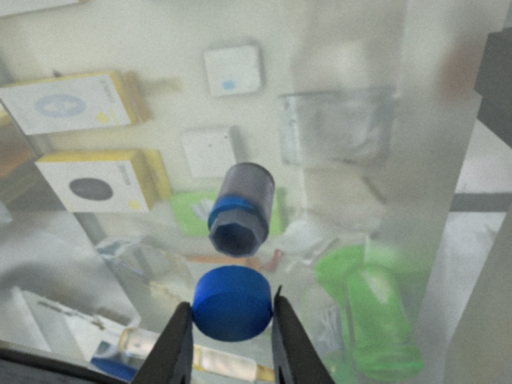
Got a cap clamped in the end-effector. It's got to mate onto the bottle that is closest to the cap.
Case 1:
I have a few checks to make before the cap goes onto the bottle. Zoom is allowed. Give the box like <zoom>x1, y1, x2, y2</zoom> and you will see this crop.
<zoom>150, 160, 340, 350</zoom>
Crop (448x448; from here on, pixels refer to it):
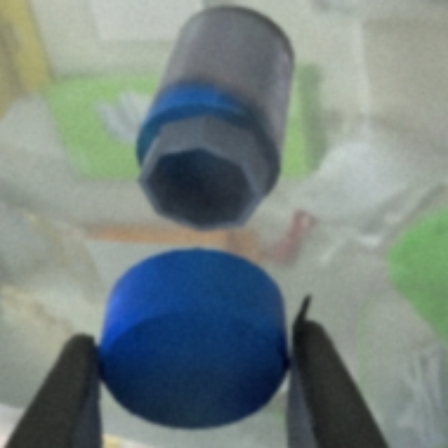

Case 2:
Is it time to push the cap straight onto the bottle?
Not yet. Swing the cap's rear end 8° left and 9° away from the camera, pivoting on its leading end. Move the cap 4 mm left and 5 mm toward the camera. Then guide it straight on.
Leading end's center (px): (196, 315)
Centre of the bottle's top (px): (199, 189)
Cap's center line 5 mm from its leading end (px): (194, 343)
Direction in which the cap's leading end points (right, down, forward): [-0.04, -0.50, 0.87]
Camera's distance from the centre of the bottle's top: 11.6 cm
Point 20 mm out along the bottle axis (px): (173, 293)
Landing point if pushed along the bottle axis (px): (217, 215)
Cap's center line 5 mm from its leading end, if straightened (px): (189, 346)
